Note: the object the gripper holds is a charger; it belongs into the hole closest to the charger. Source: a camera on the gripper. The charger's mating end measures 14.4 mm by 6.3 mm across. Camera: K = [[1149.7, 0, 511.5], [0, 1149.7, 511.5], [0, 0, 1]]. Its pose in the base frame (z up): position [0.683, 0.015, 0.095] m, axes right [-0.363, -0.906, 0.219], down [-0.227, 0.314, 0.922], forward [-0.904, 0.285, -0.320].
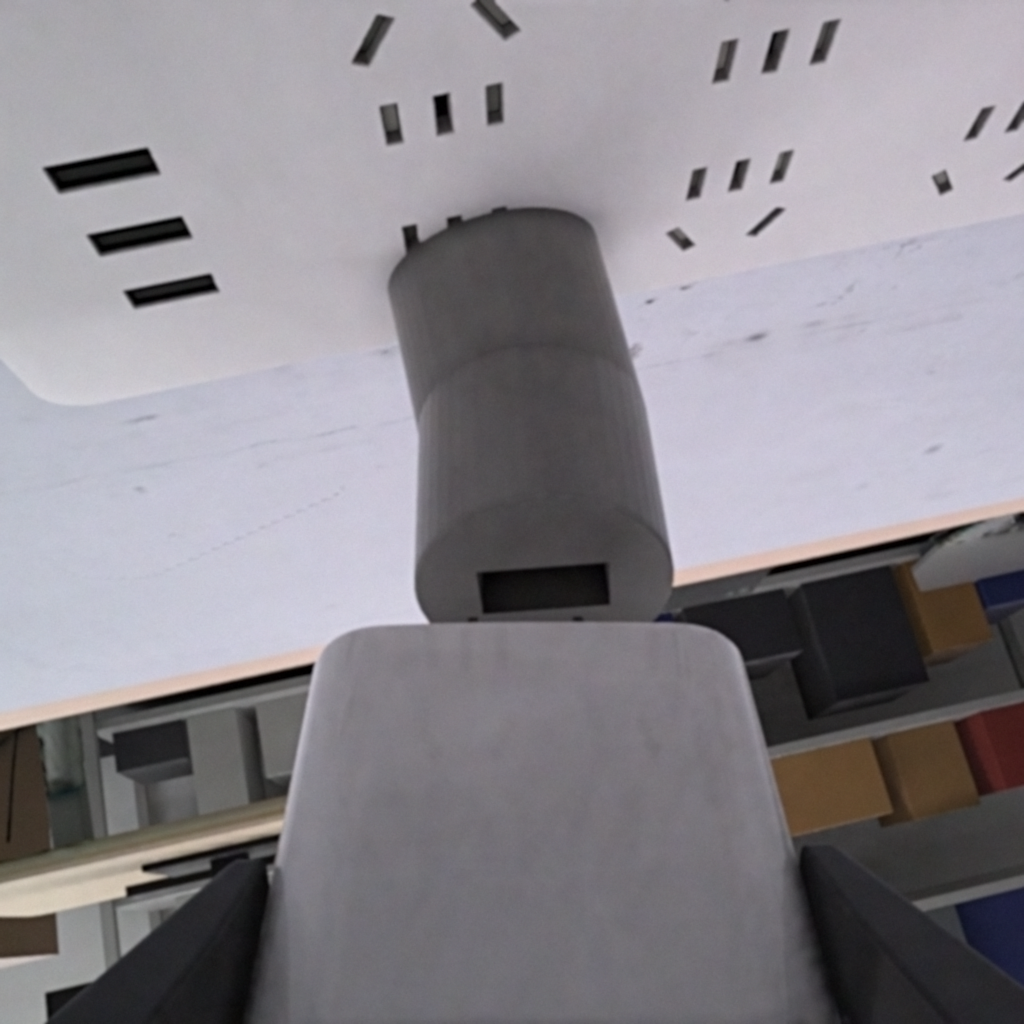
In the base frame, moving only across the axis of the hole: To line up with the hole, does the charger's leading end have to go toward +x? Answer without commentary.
yes
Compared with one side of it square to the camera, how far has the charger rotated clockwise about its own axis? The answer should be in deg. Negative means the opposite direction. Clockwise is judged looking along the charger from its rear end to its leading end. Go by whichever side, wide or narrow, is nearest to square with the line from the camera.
2
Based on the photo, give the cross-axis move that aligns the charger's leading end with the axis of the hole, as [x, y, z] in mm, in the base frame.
[1.7, -3.8, -0.9]
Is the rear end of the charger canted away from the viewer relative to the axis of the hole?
no
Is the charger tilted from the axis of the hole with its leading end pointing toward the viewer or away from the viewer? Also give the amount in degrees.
away, 13 degrees
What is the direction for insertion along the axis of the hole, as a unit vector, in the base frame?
[-0.44, 0.00, -0.90]
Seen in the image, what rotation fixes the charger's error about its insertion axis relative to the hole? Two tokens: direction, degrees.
anticlockwise 5
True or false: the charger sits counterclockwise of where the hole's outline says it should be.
False.
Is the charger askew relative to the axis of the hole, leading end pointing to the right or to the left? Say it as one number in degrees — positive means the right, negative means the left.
1
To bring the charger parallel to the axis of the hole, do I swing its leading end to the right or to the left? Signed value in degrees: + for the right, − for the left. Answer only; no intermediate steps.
-1
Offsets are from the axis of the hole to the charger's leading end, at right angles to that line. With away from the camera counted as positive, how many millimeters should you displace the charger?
-3.2 mm
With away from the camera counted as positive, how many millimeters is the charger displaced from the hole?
3.2 mm
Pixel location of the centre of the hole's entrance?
[544, 588]
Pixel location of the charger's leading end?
[525, 625]
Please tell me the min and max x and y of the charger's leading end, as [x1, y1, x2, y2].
[468, 609, 582, 642]
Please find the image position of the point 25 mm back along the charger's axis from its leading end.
[529, 770]
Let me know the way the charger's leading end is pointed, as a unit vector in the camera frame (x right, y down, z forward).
[-0.01, -0.55, 0.84]
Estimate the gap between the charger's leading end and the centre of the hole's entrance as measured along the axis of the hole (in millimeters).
3.3 mm
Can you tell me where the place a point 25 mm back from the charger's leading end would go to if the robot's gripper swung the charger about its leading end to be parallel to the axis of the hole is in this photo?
[534, 802]
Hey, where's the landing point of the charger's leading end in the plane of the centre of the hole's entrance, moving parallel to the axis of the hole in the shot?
[523, 605]
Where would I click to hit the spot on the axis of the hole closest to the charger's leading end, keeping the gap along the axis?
[545, 608]
